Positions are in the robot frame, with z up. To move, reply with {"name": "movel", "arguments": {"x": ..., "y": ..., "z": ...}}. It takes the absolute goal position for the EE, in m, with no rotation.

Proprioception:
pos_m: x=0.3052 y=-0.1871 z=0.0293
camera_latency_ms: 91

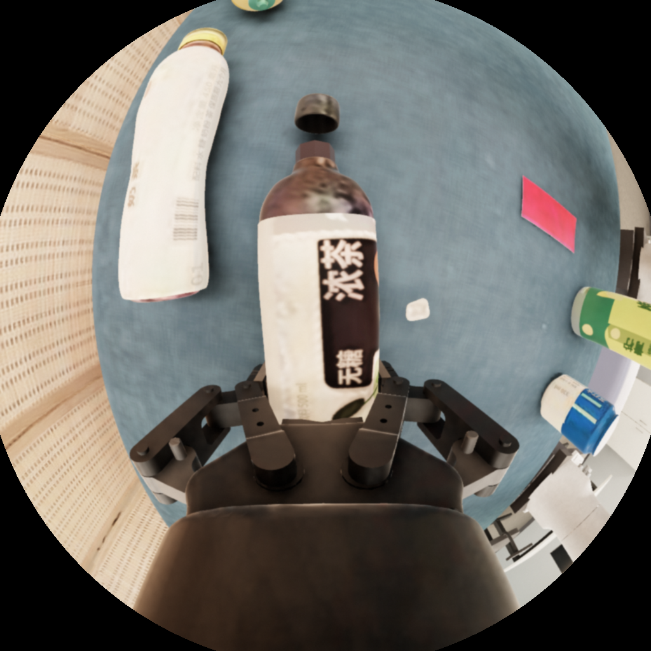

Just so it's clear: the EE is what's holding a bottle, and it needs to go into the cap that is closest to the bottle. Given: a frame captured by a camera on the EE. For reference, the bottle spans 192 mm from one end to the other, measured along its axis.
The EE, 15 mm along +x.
{"name": "movel", "arguments": {"x": 0.3202, "y": -0.1871, "z": 0.0293}}
